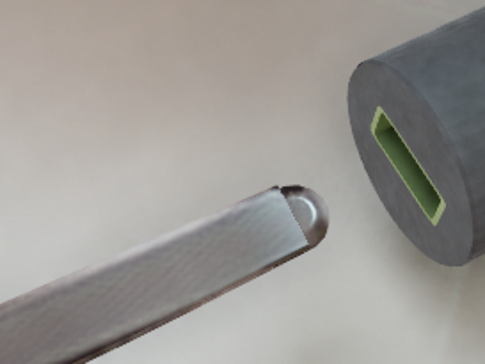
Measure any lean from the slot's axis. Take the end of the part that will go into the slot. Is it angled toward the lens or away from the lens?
Toward the lens
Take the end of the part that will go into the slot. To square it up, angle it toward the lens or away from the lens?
Away from the lens
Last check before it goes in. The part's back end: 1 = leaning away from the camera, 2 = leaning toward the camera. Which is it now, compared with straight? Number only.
1
